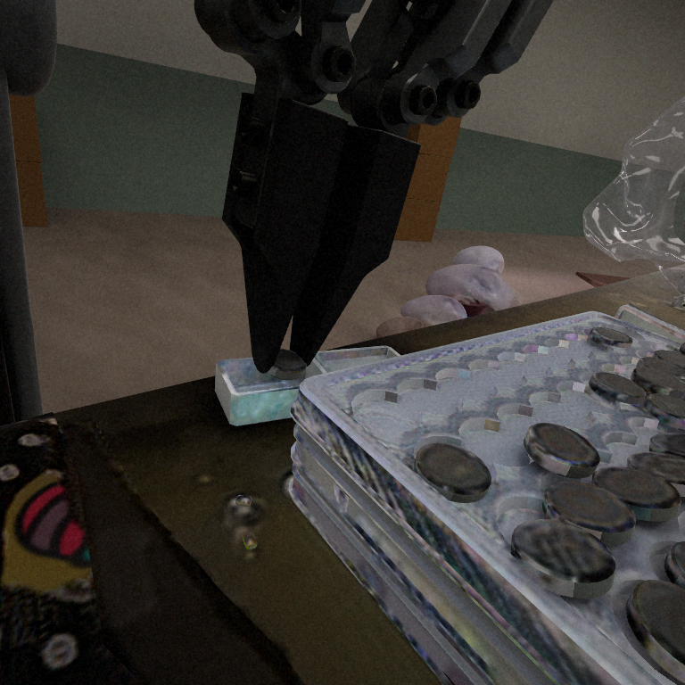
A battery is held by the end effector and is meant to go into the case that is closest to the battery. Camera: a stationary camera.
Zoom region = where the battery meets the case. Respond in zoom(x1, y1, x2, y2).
zoom(190, 280, 380, 470)
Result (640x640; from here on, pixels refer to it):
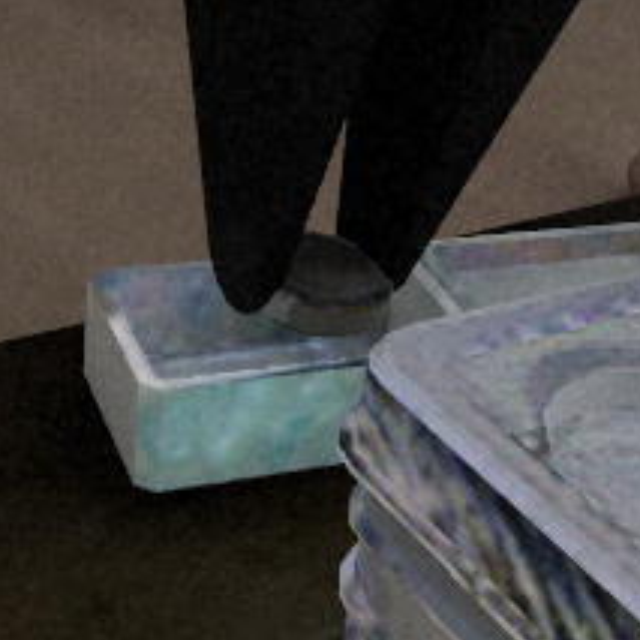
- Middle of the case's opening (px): (288, 310)
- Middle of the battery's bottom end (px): (310, 301)
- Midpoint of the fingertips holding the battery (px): (298, 310)
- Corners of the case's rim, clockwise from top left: (103, 277), (395, 251), (473, 343), (157, 382)
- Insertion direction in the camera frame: [-0.15, 0.90, 0.42]
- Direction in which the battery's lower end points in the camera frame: [-0.30, 0.86, 0.42]
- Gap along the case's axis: 1.9 mm
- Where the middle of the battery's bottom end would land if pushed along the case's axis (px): (308, 322)
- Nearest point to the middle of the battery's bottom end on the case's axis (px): (290, 288)

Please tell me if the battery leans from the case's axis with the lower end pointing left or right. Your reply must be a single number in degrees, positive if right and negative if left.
-8

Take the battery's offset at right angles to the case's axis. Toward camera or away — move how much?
1.6 mm away from the camera.
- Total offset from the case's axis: 2.3 mm
